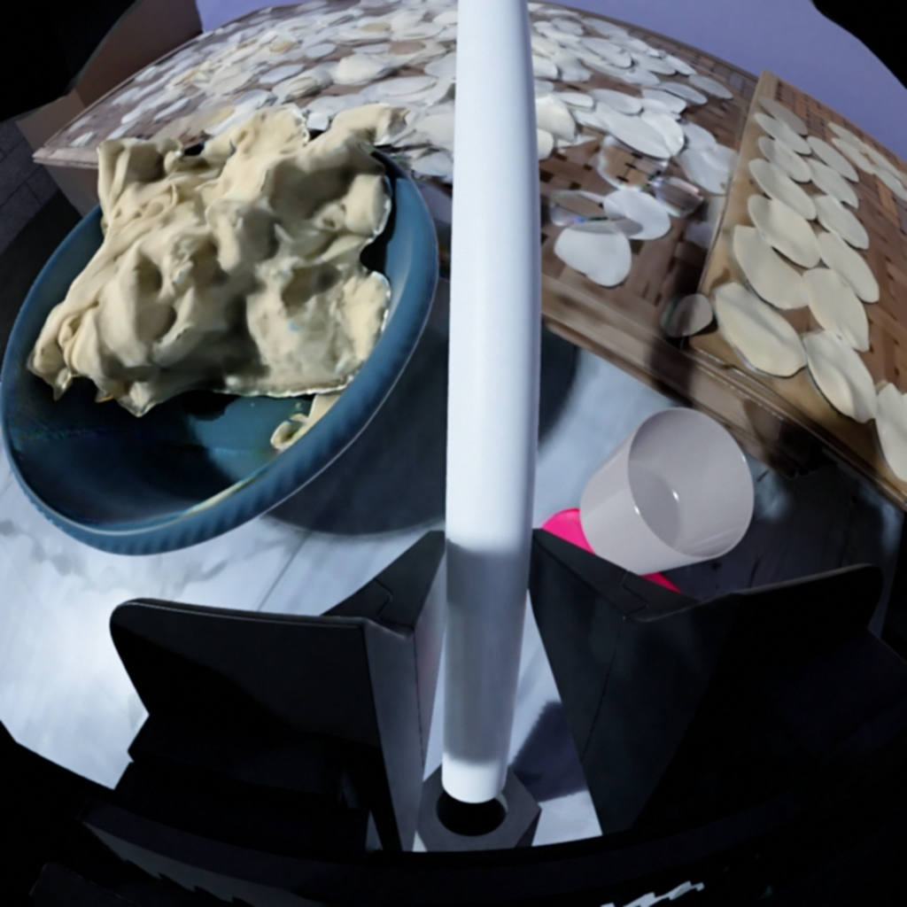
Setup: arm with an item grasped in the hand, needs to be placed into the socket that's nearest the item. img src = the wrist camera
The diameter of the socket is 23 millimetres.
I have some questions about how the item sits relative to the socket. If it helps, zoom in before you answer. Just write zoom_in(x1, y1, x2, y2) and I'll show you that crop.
zoom_in(280, 597, 590, 907)
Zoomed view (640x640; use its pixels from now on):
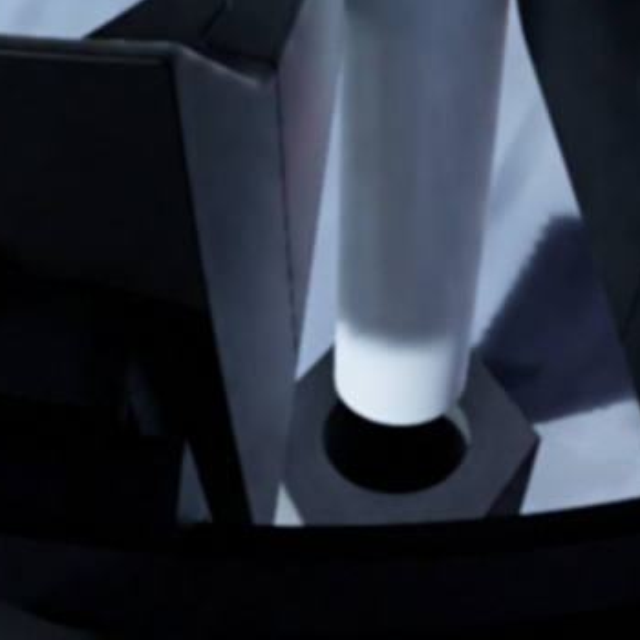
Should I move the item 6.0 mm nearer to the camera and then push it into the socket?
No. Swing the item's back end 6 degrees nearer to the camera, pivoting on its leading end. Then make that move, and push it straight in.
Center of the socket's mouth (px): (395, 434)
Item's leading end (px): (400, 378)
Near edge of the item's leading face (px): (398, 425)
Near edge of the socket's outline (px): (393, 494)
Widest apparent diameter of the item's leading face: 129 px
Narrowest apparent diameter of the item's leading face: 91 px
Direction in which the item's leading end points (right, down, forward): [-0.02, 0.99, 0.15]
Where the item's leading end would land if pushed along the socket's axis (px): (399, 405)
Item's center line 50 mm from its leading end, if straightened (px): (408, 158)
